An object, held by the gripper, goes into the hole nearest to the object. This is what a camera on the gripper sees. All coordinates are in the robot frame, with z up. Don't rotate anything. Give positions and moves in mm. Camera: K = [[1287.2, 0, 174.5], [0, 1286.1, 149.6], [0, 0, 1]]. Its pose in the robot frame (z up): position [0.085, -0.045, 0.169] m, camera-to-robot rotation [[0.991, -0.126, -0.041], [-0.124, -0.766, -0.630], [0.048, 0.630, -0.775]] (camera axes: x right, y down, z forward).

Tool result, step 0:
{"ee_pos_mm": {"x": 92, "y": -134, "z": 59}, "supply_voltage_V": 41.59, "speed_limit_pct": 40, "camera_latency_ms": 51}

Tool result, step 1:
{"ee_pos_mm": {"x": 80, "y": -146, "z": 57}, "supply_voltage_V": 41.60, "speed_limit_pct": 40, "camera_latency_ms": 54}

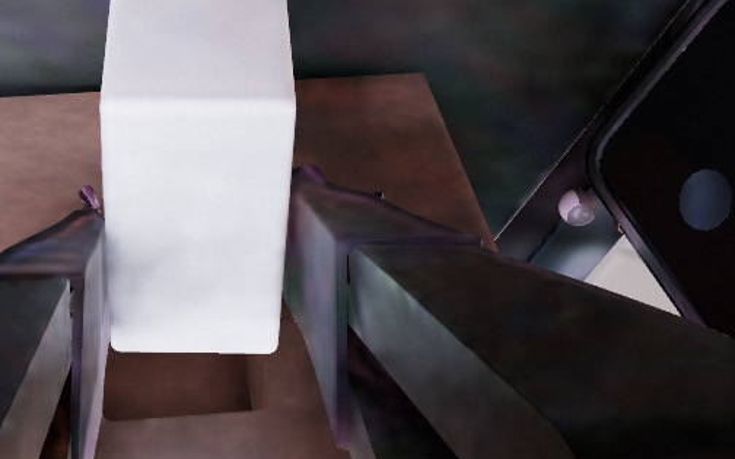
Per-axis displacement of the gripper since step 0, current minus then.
{"x": -12, "y": -12, "z": -2}

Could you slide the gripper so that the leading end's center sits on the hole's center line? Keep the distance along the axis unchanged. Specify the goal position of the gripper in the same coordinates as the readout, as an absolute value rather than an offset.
{"x": 78, "y": -146, "z": 57}
